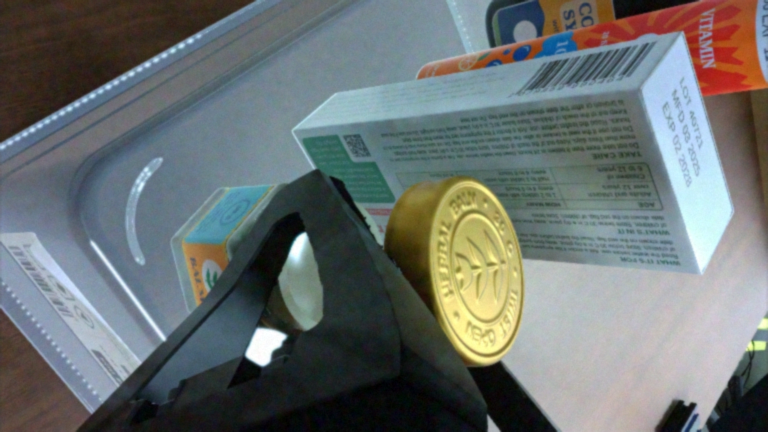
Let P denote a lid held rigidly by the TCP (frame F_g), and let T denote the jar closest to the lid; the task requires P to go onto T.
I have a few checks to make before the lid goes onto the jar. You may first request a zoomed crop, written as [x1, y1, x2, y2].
[240, 30, 590, 380]
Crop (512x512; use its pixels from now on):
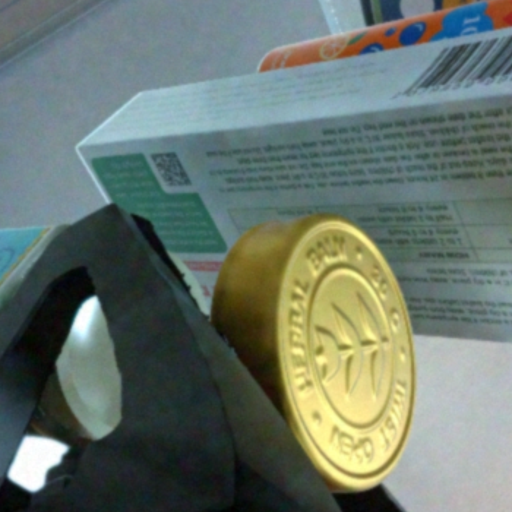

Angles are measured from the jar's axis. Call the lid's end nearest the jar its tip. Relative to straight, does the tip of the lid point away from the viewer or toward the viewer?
toward

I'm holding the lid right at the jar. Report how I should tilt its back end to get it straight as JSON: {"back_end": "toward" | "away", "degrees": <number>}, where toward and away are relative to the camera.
{"back_end": "toward", "degrees": 6}

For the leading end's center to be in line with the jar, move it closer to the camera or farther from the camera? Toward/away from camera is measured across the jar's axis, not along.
farther

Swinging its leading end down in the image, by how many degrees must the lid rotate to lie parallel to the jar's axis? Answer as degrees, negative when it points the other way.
-10

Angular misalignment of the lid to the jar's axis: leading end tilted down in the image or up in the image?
down

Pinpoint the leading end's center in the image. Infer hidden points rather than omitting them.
(293,356)

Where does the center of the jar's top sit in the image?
(139,344)

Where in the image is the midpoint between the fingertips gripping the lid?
(202,309)

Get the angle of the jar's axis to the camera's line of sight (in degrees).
41

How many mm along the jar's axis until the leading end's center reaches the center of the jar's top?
36 mm

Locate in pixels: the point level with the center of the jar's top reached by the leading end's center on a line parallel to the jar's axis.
(136,344)

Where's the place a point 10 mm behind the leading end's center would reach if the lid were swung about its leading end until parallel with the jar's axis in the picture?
(348,360)
